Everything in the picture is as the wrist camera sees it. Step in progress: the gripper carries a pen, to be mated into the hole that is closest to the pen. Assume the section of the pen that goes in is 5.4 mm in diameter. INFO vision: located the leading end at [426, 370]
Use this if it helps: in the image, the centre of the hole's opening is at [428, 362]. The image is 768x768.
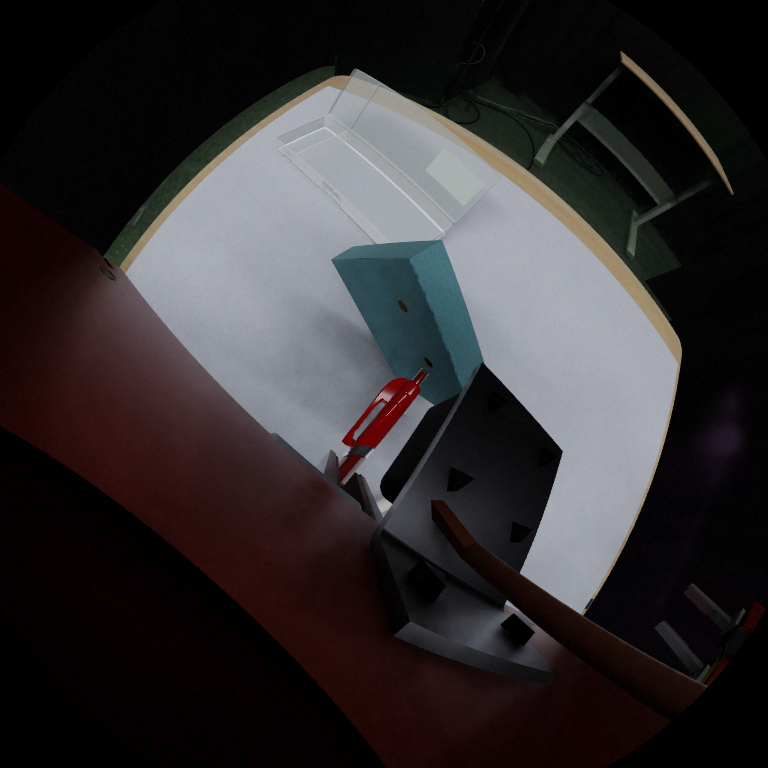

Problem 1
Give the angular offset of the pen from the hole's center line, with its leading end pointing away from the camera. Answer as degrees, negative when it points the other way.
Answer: 6.7
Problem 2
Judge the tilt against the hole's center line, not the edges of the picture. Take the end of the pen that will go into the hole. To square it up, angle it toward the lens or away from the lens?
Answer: Toward the lens
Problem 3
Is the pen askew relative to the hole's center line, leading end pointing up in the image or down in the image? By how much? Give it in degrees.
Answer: 12.0 deg up
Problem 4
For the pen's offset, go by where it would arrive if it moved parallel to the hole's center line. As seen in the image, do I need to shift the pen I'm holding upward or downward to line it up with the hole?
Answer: upward
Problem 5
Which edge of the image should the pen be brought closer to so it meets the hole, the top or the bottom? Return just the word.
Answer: top
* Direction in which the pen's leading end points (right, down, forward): [0.62, -0.73, 0.30]
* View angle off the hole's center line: 70.2 deg
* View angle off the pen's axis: 65.3 deg
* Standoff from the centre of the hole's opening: 4.6 mm
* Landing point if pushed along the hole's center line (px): [432, 365]
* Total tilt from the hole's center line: 13.7 deg
